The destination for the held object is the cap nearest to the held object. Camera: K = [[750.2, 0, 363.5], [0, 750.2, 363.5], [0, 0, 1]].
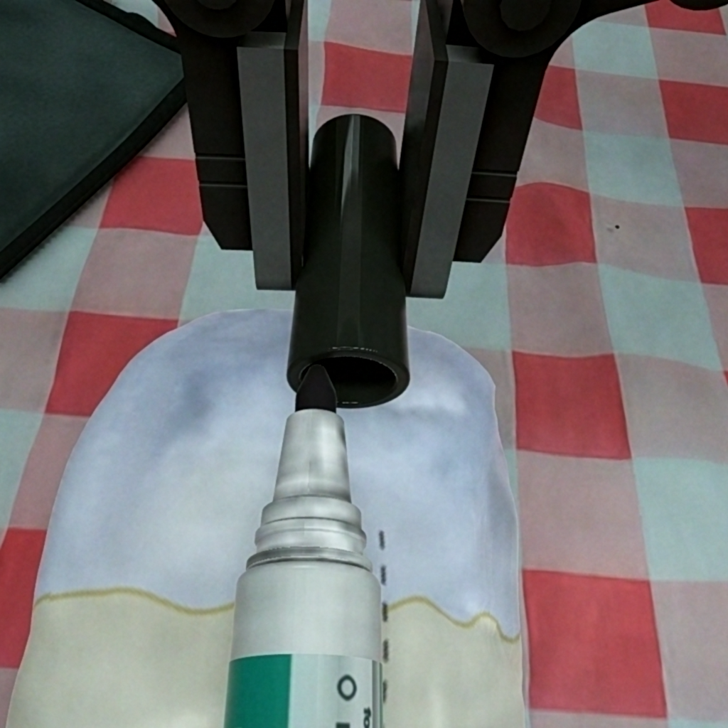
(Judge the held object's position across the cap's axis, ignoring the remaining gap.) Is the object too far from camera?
No
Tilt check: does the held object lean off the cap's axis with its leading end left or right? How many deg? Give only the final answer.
1° left
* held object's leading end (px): (317, 367)
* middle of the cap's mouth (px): (348, 381)
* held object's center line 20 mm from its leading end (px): (311, 520)
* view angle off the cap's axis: 61°
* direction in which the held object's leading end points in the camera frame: [0.00, -0.87, 0.49]
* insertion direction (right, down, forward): [0.01, -0.87, 0.50]
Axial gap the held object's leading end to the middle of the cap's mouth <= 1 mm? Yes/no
yes
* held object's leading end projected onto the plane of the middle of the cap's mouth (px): (317, 365)
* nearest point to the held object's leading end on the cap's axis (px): (348, 383)
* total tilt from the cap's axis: 1°
